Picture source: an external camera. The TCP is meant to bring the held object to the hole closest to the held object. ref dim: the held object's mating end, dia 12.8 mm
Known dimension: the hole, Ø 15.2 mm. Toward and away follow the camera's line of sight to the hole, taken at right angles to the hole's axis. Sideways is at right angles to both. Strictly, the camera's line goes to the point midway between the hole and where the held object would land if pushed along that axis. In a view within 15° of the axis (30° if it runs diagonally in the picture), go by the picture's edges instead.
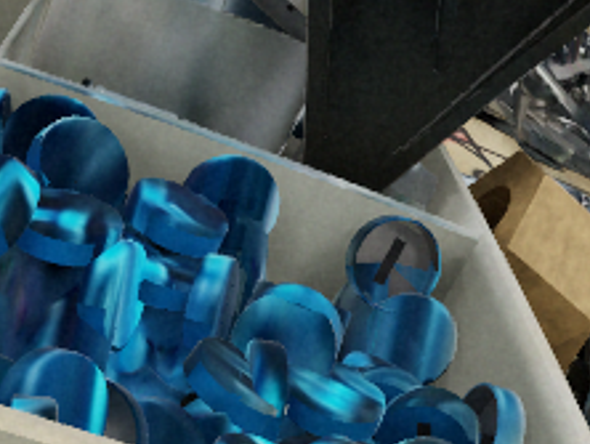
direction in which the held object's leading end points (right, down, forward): [0.89, 0.46, 0.05]
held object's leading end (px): x=423, y=201
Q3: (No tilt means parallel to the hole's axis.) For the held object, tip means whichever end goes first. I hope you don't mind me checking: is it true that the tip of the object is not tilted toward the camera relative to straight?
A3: No
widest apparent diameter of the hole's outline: 74 px
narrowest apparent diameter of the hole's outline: 31 px
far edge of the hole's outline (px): x=471, y=206
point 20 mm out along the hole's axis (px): x=412, y=155
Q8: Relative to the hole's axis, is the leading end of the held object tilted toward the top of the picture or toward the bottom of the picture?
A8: up
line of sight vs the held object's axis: 79°
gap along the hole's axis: 11 mm
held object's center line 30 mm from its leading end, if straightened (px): x=308, y=110
